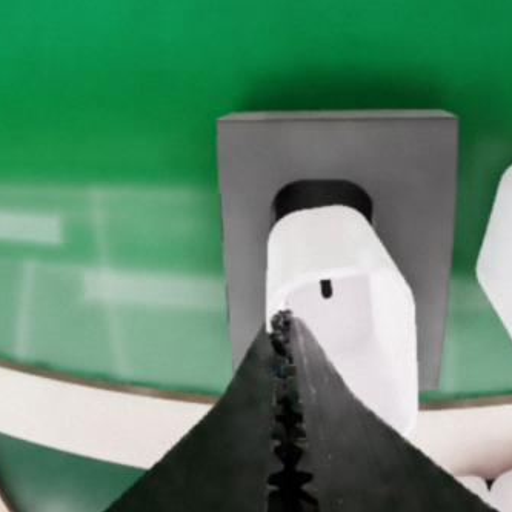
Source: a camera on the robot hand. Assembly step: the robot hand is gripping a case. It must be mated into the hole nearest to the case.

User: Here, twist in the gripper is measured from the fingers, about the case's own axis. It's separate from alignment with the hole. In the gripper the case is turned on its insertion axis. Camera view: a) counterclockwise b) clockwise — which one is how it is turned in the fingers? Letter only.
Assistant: a
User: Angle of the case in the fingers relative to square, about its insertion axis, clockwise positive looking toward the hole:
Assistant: -7°
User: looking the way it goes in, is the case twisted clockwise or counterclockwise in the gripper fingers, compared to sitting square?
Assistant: counterclockwise
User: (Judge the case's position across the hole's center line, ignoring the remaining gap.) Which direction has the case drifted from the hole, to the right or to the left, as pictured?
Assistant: It has drifted to the right.
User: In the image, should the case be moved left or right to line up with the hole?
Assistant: Left
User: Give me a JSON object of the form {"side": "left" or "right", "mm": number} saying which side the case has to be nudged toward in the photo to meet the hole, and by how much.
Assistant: {"side": "left", "mm": 2}
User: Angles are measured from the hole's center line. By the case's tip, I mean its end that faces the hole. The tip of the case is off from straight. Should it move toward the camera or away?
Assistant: toward
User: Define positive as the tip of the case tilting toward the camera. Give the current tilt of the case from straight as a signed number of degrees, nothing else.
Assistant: -2
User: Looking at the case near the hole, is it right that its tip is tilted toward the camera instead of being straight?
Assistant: No
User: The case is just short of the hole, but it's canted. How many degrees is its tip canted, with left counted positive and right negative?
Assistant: +8°
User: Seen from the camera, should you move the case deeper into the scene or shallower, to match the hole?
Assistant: Shallower
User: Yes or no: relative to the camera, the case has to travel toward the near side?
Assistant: Yes
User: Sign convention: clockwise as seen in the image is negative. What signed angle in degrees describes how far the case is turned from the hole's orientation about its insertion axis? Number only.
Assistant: 7
